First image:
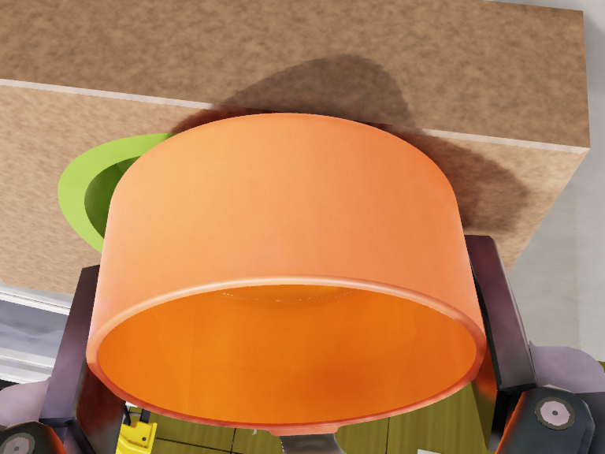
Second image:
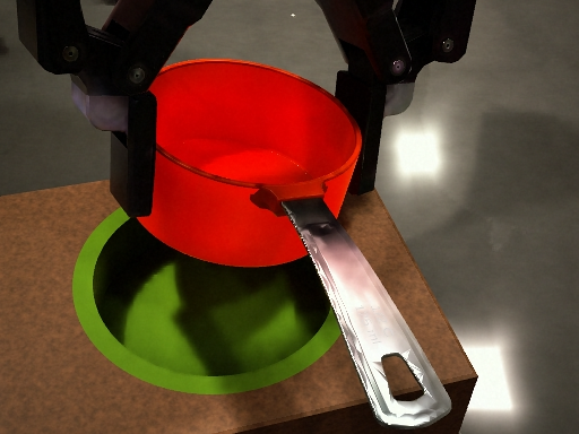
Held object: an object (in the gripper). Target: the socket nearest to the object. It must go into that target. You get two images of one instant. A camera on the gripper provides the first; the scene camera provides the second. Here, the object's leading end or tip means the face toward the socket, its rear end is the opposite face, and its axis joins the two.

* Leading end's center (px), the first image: (285,217)
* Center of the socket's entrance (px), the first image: (239,239)
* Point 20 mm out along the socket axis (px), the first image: (224,315)
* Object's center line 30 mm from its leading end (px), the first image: (287,353)
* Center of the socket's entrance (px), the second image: (214,276)
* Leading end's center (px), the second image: (231,201)
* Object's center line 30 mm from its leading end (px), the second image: (246,125)
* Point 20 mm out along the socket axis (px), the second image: (214,232)
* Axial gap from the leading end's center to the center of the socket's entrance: 6 mm
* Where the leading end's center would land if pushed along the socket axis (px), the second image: (231,214)
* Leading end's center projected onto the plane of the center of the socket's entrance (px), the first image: (290,192)

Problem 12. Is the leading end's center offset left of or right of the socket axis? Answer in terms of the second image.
Right

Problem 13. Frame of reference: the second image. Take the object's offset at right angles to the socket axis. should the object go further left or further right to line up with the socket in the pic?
further left

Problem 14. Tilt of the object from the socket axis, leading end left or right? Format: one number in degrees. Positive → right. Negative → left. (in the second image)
-7

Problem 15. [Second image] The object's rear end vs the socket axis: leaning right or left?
Right

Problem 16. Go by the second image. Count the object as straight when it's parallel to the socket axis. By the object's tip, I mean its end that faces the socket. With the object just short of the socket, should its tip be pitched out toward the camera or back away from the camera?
Back away from the camera

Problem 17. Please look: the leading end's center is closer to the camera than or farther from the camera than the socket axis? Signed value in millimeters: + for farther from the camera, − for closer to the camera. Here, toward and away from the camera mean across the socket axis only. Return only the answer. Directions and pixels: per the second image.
29

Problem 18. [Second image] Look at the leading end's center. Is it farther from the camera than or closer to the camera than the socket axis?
Farther

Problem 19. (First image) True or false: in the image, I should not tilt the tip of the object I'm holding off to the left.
True

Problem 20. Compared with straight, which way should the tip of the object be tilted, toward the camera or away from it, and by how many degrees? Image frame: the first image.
Toward the camera, 6°

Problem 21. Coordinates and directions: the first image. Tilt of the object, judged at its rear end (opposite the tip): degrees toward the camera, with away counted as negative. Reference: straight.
6°
